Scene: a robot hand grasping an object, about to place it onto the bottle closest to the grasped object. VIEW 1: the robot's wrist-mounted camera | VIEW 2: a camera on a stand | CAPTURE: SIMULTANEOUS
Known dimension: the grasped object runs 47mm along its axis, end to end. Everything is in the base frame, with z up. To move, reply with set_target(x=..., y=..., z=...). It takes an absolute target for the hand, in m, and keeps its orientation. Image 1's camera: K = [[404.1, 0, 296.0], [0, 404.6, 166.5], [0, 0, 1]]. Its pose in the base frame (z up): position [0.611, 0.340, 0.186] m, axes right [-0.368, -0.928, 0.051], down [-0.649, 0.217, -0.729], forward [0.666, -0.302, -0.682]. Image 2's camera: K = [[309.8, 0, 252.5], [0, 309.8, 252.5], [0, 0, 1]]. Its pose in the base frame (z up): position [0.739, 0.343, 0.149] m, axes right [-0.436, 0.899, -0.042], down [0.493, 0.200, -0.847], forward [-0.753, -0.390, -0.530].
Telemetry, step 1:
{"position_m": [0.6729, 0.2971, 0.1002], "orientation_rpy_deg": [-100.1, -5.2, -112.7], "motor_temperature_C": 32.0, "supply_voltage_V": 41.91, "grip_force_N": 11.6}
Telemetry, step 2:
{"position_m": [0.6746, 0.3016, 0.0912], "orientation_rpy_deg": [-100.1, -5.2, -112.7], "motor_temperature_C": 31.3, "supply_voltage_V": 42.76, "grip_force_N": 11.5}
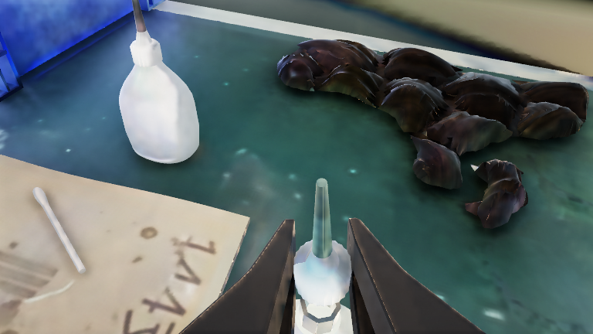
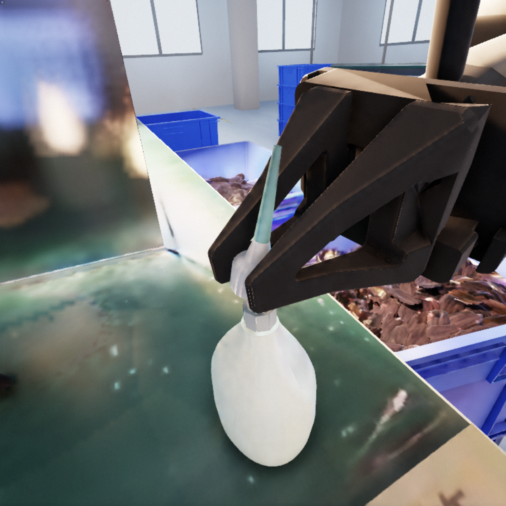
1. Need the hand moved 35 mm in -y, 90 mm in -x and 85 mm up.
set_target(x=0.5846, y=0.2666, z=0.1762)
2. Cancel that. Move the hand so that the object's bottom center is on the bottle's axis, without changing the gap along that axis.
set_target(x=0.6723, y=0.3023, z=0.0912)
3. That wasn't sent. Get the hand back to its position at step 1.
set_target(x=0.6729, y=0.2971, z=0.1002)
